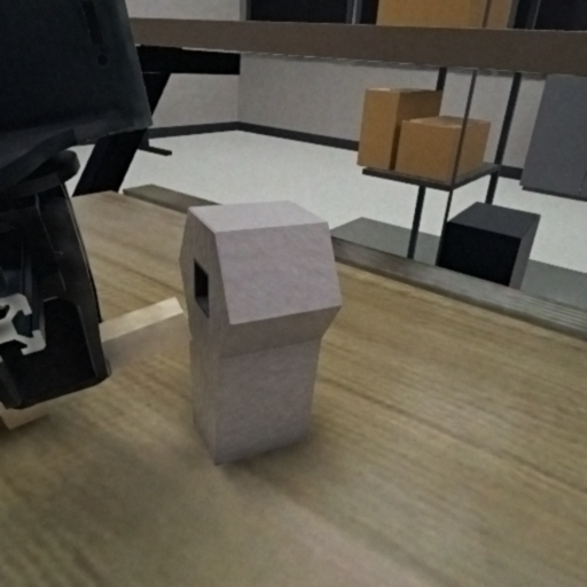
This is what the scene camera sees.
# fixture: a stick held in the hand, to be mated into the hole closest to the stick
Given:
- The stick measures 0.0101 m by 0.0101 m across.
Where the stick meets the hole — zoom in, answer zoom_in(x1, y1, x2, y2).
zoom_in(70, 250, 250, 430)
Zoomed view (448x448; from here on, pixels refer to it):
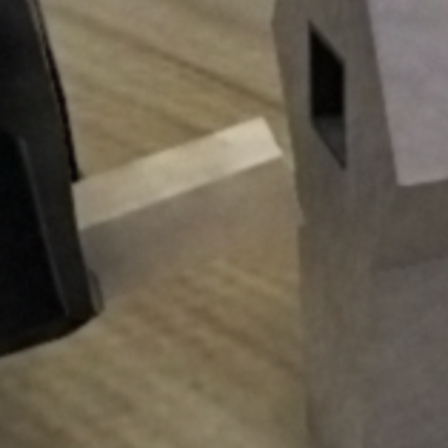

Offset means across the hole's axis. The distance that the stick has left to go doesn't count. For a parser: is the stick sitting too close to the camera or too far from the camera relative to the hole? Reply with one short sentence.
It is too far from the camera.

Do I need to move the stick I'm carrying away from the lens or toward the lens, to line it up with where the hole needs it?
I need to move it toward the lens.

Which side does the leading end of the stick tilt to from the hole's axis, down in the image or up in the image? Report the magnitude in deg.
11 deg up

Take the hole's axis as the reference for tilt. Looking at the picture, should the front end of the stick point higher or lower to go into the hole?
lower

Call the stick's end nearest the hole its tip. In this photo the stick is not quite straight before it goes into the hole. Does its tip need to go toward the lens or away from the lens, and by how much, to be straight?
Away from the lens, 9°

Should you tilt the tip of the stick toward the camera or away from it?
away

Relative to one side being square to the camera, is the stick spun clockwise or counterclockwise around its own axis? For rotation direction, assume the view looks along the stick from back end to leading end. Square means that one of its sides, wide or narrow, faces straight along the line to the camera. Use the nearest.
clockwise

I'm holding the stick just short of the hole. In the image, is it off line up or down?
down

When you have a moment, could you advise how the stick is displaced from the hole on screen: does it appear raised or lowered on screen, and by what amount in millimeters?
Lowered, 7.8 mm
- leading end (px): x=284, y=170
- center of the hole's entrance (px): x=326, y=94
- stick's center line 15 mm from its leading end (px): x=156, y=217
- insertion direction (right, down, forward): [0.89, -0.14, 0.44]
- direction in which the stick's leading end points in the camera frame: [0.90, -0.34, 0.29]
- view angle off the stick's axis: 86 deg
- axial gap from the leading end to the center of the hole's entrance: 4.8 mm
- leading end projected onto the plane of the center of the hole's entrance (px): x=324, y=163
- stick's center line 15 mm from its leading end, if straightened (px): x=150, y=191
